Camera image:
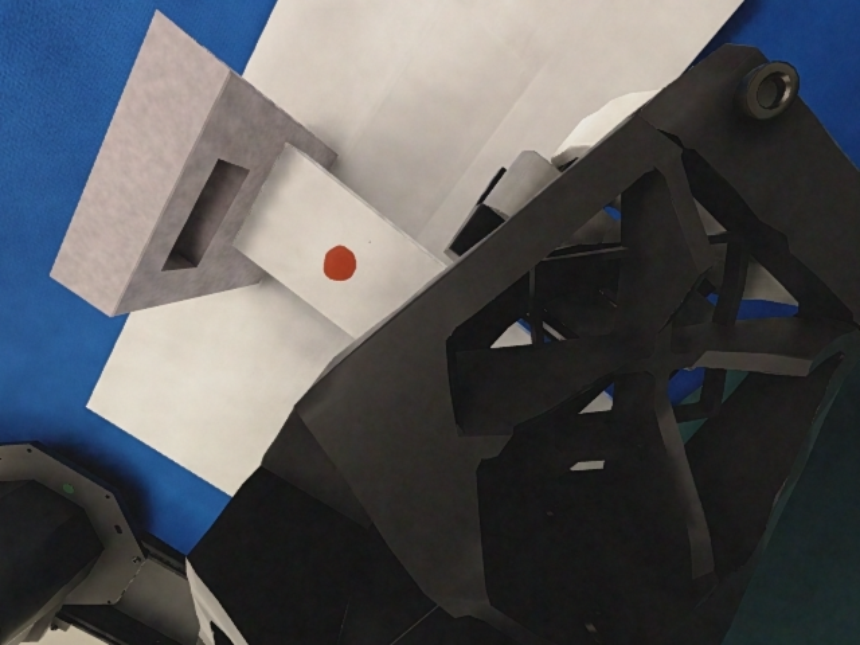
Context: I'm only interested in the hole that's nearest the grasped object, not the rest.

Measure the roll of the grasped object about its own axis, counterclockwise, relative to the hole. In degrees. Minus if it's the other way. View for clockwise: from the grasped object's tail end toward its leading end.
1.0
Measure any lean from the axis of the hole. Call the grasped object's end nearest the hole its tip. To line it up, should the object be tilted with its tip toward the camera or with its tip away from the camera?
Tilt it 3.6° with its tip toward the camera.
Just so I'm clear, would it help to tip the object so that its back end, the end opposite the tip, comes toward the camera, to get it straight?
No
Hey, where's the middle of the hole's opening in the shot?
(206, 219)
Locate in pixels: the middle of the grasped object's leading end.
(268, 198)
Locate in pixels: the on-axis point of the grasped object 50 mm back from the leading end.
(351, 263)
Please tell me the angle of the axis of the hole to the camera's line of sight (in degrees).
58.5°
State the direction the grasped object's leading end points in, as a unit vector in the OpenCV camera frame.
[-0.79, -0.61, -0.06]
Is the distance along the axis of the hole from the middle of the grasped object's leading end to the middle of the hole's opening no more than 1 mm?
no
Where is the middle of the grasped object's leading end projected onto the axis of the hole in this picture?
(231, 238)
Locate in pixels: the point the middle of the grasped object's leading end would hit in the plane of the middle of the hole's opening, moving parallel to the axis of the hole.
(244, 179)
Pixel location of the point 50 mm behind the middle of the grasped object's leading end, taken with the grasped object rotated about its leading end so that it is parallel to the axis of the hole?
(352, 264)
